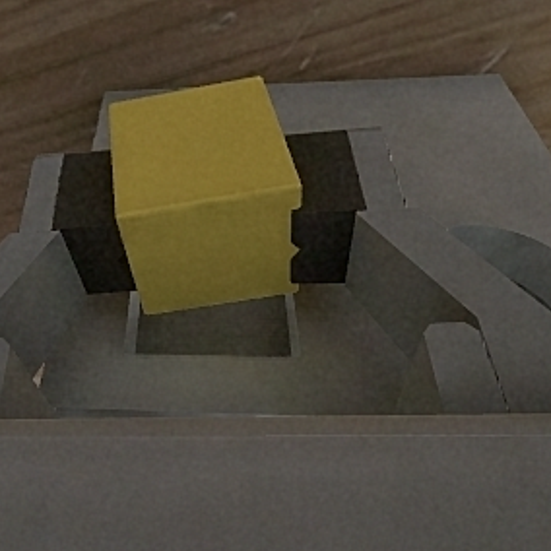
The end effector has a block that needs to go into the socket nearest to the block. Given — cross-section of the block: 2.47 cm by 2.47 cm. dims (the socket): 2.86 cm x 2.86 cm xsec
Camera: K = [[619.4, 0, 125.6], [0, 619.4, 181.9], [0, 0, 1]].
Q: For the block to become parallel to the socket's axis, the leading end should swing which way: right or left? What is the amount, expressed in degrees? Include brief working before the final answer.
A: Leading end at [209, 244]
20 mm back along its center line: [197, 162]
If it were straight, that would be at [205, 154]
The difference has a component of 7.9 px left
At about 6.72 px/mm, that's 7.9 / 6.72 = 1.2 mm
Its tail end leans asin(1.2 / 20) = 3° that way, so its leading end points right
So: left, 3 deg
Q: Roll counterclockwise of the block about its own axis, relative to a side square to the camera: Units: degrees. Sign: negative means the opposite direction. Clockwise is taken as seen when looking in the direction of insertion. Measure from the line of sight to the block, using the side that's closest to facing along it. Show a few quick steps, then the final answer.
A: Across its leading end, its midline runs from [138, 255] to [281, 232]
Square to the camera, that would run from [138, 253] to [281, 235]
So it's rolled about 3° counterclockwise
So: 3
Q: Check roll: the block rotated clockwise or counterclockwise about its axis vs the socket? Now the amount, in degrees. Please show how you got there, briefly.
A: Across its leading end, its midline runs from [138, 255] to [281, 232]
Matched to the socket, that would run from [138, 247] to [282, 241]
So it's rolled about 9° counterclockwise
So: counterclockwise, 9 deg
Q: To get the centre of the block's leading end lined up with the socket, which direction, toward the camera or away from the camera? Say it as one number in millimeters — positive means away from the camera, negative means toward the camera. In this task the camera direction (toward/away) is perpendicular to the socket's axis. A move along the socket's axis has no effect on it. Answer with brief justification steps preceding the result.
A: Leading end at [209, 244], socket at [210, 285]
Gap along the axis ≈ 8.9 mm
Pushed straight in, it lands at [210, 277]
Its miss has a component of 8.0 px away from the camera
Scale that way ≈ 4.36 px/mm
Offset = 8.0 / 4.36 = 1.8 mm
So: -1.8
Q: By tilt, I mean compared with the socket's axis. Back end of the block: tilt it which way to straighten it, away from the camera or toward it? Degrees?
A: Away from the camera, 5°
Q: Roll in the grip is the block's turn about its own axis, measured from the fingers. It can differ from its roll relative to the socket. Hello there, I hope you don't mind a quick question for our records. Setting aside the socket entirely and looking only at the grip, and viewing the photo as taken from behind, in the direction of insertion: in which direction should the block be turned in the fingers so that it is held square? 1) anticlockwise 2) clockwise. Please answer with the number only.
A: 2
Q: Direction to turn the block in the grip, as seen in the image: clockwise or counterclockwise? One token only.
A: clockwise
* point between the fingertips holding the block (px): [203, 162]
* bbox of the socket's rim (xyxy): [123, 227, 301, 357]
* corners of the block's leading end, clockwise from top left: [133, 203], [265, 181], [299, 293], [144, 317]
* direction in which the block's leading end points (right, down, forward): [0.18, 0.68, 0.71]
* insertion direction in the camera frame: [0.12, 0.74, 0.66]
